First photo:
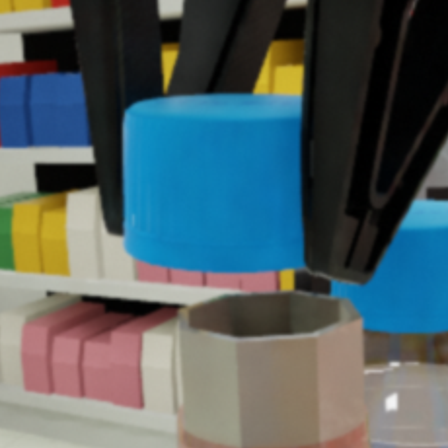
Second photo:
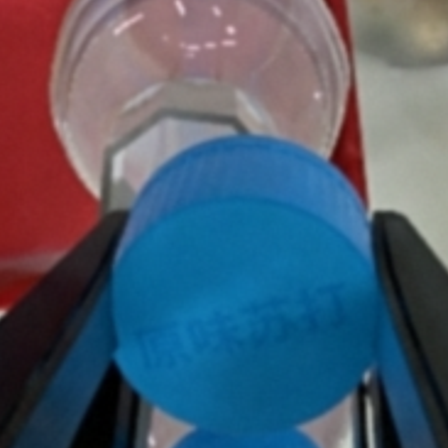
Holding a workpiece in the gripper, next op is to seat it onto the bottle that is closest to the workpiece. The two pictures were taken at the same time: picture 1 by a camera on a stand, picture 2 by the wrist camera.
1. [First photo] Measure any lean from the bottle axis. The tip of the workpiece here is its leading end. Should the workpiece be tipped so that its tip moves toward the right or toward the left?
Its tip should move toward the right.
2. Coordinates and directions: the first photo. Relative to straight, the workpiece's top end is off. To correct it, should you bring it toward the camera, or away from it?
away
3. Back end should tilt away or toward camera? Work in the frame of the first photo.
away
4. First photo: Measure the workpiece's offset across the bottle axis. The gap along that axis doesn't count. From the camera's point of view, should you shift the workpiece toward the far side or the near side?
The near side
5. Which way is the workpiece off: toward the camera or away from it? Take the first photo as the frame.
Away from the camera, 7.8 mm.
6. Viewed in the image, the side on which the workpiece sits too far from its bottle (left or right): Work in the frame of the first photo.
Left
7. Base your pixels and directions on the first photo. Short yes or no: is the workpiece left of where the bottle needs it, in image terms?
Yes
